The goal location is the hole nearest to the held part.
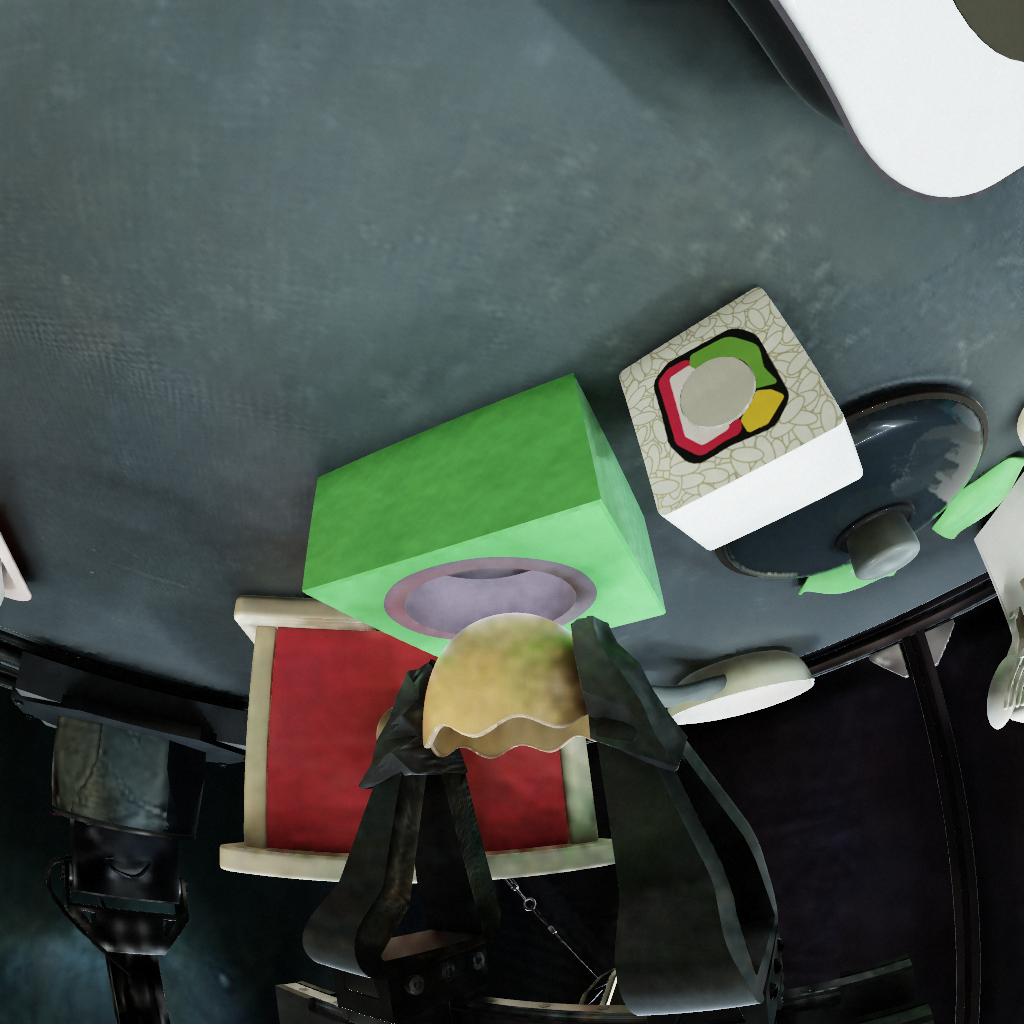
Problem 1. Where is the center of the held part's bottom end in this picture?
(508, 619)
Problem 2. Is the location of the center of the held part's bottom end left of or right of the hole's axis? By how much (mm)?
Right, 4.1 mm
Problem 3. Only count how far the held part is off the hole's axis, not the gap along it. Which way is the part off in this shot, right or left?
It's off to the right.
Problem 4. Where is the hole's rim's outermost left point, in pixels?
(405, 611)
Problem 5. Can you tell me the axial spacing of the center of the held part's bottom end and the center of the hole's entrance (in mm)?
4.6 mm
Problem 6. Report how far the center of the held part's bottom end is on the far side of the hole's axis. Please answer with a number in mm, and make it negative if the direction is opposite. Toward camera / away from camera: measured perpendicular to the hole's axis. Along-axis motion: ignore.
-2.1
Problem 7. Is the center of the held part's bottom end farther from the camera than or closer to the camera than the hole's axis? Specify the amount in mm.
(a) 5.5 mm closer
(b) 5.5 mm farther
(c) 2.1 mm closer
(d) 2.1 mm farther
c
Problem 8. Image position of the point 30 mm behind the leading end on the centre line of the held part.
(518, 742)
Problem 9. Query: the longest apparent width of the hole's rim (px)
171 px
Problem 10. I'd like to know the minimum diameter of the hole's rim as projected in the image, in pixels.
66 px
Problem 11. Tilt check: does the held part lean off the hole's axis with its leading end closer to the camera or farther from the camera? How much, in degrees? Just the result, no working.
Farther, 1°
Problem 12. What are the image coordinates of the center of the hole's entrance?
(490, 606)
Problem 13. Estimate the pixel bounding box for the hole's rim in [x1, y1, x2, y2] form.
[405, 568, 575, 635]
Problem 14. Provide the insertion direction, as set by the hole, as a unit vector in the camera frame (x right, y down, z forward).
[-0.08, -0.84, 0.54]
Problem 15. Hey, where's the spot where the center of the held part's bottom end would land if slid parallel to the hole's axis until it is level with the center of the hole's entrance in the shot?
(506, 602)
